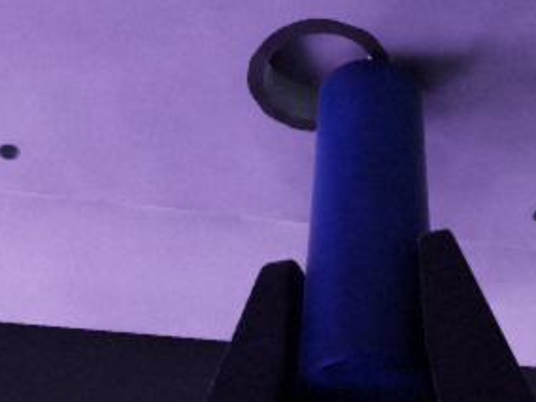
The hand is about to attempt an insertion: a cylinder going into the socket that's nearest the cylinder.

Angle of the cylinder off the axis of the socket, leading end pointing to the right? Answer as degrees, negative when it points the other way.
5
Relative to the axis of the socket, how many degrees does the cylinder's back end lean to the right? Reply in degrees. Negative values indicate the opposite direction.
-5
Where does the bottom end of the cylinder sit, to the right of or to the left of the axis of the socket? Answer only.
Right
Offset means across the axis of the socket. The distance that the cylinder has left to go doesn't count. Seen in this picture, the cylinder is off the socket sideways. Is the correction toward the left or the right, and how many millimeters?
Toward the left, 7.4 mm
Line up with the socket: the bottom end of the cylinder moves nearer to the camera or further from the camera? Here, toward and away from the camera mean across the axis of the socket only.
Nearer
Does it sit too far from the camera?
Yes.
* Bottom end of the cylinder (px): (370, 96)
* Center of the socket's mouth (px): (320, 78)
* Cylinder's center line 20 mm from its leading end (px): (369, 195)
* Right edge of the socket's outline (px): (376, 73)
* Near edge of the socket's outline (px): (315, 33)
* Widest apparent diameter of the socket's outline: 112 px
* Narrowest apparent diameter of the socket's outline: 86 px
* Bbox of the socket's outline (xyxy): [263, 33, 375, 119]
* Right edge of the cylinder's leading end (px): (422, 95)
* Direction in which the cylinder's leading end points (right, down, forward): [0.03, -0.61, 0.79]
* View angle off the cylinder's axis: 42 degrees
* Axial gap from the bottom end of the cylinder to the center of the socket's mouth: 1.9 mm
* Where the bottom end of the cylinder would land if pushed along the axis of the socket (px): (369, 88)
